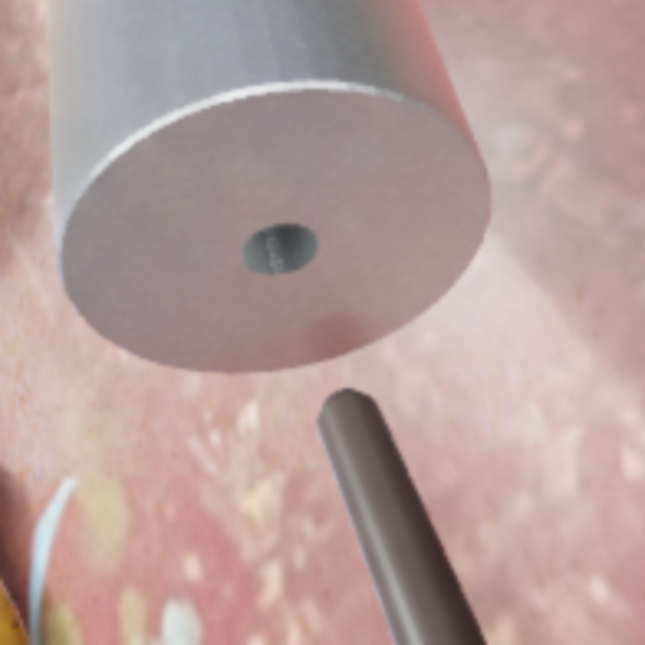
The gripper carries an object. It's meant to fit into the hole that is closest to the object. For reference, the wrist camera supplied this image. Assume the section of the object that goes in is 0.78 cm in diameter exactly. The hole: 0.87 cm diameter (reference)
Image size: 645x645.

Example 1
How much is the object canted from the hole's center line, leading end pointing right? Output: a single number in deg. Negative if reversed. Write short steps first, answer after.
Leading end at (341, 400)
20 mm back along its center line: (411, 574)
If it were straight, that would be at (384, 586)
The difference has a component of 28.5 px right
At about 10.89 px/mm, that's 28.5 / 10.89 = 2.6 mm
Its back end leans asin(2.6 / 20) = 7° that way, so its leading end points left
Answer: -7

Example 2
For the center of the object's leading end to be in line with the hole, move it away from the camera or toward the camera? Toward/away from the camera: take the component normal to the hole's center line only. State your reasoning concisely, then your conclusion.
Leading end at (341, 400), hole at (280, 250)
Gap along the axis ≈ 17.8 mm
Pushed straight in, it lands at (310, 267)
Its miss has a component of 23.7 px away from the camera
Scale that way ≈ 5.47 px/mm
Offset = 23.7 / 5.47 = 4.3 mm
Answer: Toward

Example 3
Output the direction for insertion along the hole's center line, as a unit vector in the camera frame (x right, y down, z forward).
[-0.18, -0.71, 0.68]

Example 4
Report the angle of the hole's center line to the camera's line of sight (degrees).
51 degrees

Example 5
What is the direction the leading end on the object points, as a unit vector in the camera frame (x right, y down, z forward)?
[-0.30, -0.65, 0.69]

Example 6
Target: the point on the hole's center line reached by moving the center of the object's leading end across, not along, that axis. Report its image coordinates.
(309, 384)
